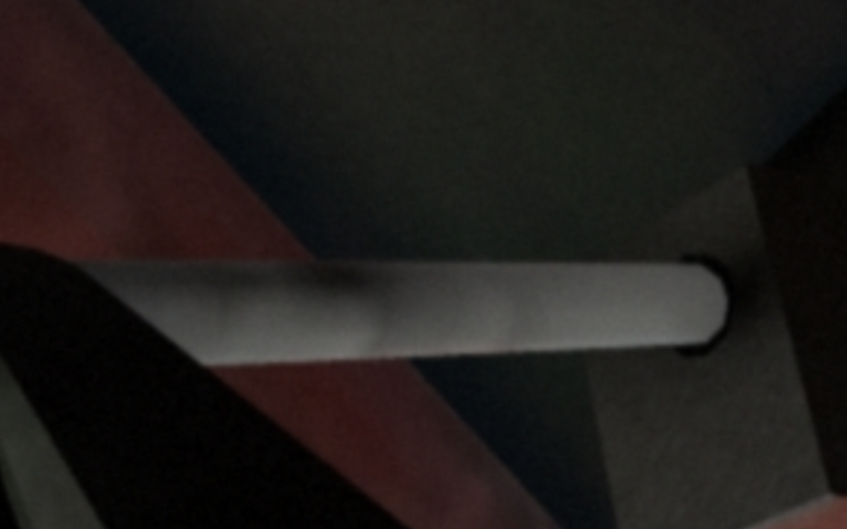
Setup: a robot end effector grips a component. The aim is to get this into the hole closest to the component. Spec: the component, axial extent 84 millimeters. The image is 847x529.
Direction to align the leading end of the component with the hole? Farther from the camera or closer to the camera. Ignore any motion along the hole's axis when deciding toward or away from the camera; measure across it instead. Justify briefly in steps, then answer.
Leading end at (699, 304), hole at (695, 304)
Gap along the axis ≈ 2.0 mm
Pushed straight in, it lands at (716, 306)
Its miss has a component of 20.9 px closer to the camera
Scale that way ≈ 8.61 px/mm
Offset = 20.9 / 8.61 = 2.4 mm
=> Farther
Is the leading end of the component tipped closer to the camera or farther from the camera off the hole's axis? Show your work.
Leading end at (699, 304)
50 mm back along its center line: (185, 313)
If it were straight, that would be at (148, 229)
The difference has a component of 42.6 px closer to the camera
At about 7.83 px/mm, that's 42.6 / 7.83 = 5.4 mm
Its tail end leans asin(5.4 / 50) = 6° that way, so its leading end points farther from the camera
=> Farther
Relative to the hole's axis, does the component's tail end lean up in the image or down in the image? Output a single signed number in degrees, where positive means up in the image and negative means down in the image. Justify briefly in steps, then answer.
Leading end at (699, 304)
50 mm back along its center line: (185, 313)
If it were straight, that would be at (148, 229)
The difference has a component of 77.0 px down in the image
At about 16.39 px/mm, that's 77.0 / 16.39 = 4.7 mm
Its tail end leans asin(4.7 / 50) = 5° that way, so its leading end points up in the image
=> -5
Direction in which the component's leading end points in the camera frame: [0.67, 0.10, 0.74]
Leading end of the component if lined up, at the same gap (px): (679, 301)
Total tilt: 8°
